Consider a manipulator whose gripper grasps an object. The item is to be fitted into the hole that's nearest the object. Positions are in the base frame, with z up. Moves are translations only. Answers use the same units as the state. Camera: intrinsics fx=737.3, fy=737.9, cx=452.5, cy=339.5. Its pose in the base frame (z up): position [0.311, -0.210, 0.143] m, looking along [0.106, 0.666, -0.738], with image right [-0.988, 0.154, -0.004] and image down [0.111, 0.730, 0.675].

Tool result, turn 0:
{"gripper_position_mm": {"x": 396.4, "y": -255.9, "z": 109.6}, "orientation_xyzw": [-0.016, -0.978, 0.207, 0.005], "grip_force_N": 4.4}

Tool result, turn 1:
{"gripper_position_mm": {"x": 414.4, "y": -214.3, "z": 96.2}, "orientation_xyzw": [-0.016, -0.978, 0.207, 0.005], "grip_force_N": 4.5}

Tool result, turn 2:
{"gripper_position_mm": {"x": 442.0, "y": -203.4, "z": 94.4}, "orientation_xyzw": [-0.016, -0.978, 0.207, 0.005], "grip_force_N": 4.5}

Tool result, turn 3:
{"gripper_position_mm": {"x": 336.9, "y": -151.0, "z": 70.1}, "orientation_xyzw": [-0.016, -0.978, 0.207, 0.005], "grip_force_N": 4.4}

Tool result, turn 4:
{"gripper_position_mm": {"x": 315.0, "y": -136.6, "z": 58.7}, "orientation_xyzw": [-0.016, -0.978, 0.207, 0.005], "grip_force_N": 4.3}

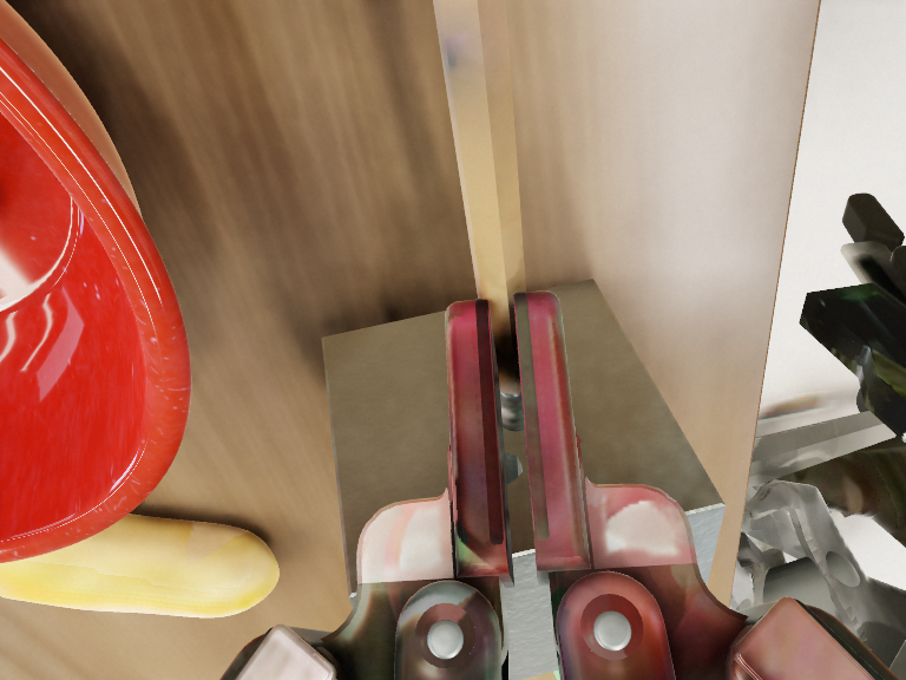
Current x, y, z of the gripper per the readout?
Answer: {"x": 315.0, "y": -136.6, "z": 58.7}
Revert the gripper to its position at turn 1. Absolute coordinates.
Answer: {"x": 414.4, "y": -214.3, "z": 96.2}
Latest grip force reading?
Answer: 4.3 N
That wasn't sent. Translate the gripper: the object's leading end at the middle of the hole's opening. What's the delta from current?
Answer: {"x": 3.8, "y": 11.4, "z": 2.3}
